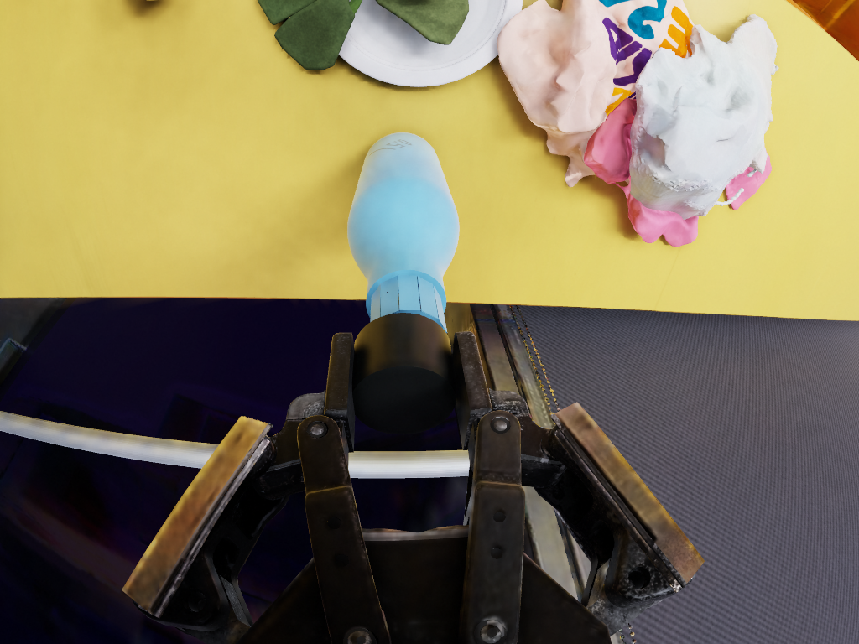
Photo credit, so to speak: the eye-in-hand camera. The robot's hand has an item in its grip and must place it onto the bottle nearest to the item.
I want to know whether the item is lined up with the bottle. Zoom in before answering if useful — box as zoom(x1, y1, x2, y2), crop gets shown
zoom(290, 250, 450, 410)
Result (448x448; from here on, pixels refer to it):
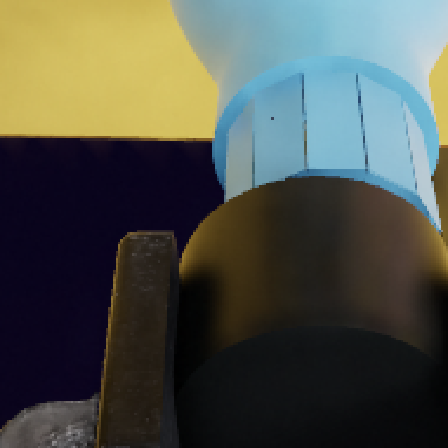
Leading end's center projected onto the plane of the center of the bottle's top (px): (312, 247)

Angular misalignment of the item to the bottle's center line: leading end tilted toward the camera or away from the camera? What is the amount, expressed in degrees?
0°
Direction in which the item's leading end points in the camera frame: [-0.08, -0.62, 0.78]
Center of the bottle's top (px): (332, 256)
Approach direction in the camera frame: [-0.09, -0.62, 0.78]

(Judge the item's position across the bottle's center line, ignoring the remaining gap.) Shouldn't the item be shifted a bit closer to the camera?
No

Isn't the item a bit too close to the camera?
Yes
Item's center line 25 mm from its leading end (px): (321, 420)
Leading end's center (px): (314, 283)
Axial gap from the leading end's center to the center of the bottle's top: 7.6 mm
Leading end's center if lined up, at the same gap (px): (334, 292)
